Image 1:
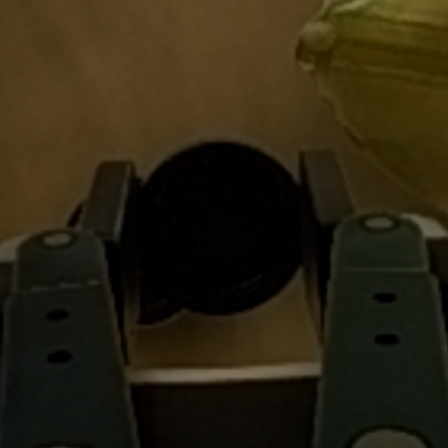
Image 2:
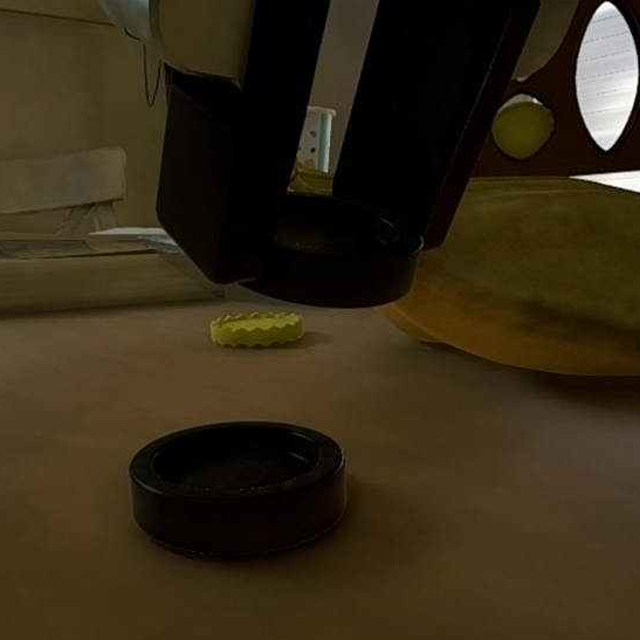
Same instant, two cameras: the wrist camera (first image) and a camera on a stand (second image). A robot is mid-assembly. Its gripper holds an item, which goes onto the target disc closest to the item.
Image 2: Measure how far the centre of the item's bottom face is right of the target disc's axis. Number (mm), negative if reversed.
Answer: 13
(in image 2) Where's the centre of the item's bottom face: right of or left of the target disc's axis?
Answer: Right
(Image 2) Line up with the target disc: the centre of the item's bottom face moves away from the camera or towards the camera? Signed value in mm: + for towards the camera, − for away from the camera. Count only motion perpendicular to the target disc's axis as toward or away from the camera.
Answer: 11
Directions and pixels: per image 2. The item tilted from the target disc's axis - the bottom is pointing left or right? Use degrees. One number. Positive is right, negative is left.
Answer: -12
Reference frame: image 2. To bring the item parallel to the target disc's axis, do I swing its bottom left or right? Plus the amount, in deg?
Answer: Right, 12 degrees
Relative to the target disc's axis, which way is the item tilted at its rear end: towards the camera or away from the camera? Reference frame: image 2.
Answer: Towards
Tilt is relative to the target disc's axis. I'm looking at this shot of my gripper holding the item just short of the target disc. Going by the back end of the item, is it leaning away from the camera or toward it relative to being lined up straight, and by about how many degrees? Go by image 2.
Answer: Toward the camera, 17°
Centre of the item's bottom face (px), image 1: (218, 221)
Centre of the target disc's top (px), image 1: (136, 250)
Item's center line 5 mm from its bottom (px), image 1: (219, 227)
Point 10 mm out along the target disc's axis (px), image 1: (133, 245)
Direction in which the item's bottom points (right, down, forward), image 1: [-0.06, -0.19, 0.98]
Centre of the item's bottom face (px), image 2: (308, 265)
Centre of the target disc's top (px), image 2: (235, 453)
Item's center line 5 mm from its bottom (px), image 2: (313, 234)
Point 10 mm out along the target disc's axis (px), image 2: (230, 387)
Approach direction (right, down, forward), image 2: [0.08, 0.99, 0.15]
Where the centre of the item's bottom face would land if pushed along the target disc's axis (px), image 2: (316, 426)
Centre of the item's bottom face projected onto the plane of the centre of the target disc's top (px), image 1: (215, 239)
